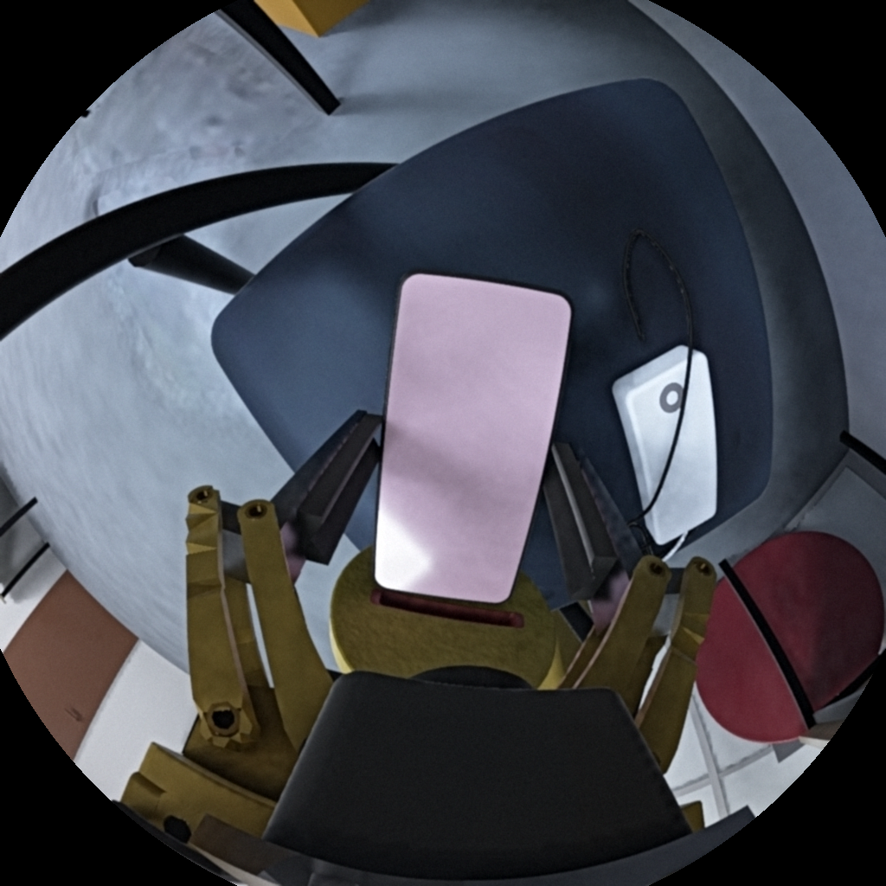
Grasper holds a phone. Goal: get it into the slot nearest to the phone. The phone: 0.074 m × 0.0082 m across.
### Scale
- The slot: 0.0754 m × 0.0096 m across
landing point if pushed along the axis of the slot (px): [439, 599]
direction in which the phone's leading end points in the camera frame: [-0.13, 0.96, 0.26]
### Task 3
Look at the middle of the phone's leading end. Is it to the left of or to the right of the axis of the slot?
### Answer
left
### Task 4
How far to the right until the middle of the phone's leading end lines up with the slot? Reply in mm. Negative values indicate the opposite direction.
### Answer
8
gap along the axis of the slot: 4 mm
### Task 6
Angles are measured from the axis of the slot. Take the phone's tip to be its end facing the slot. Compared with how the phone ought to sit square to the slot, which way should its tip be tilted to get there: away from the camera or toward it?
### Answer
Away from the camera
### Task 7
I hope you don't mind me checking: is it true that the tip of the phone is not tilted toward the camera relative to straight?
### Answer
No
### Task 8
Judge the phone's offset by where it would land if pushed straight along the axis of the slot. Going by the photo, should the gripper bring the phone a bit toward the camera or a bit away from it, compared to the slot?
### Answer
A bit toward the camera, 5 mm.
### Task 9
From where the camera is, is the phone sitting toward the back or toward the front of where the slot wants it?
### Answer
back
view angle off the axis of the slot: 37 degrees
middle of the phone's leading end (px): [440, 595]
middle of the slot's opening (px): [450, 611]
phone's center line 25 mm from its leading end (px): [447, 558]
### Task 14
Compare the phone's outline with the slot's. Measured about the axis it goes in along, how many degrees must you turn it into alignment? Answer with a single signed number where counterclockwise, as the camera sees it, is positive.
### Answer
+3 degrees
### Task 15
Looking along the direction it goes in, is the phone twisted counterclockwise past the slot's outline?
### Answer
No.
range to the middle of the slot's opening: 18.5 cm
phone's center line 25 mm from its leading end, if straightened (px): [453, 565]
